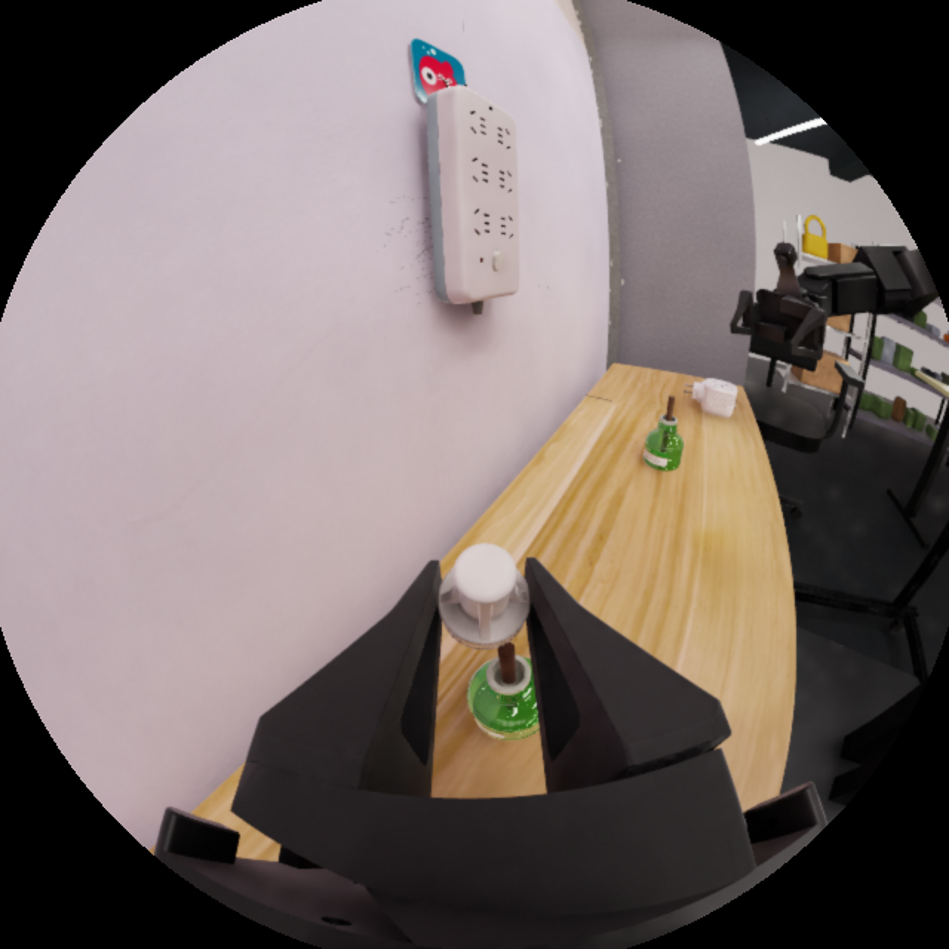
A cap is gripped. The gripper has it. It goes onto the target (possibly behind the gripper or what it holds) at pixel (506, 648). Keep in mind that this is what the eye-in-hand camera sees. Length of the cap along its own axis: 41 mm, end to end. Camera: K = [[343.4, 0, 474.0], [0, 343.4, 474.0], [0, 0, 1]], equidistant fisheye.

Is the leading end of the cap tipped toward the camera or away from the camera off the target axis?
Away

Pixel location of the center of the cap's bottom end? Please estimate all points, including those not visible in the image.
x=483, y=607

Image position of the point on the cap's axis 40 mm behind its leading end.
x=485, y=572

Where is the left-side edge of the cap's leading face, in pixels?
x=440, y=612

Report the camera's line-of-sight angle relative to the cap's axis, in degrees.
12°

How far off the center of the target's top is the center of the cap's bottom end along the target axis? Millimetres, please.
31.2 mm

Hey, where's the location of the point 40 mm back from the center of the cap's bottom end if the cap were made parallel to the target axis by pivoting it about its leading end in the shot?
x=469, y=521

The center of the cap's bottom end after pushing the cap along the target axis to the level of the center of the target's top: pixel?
x=490, y=648
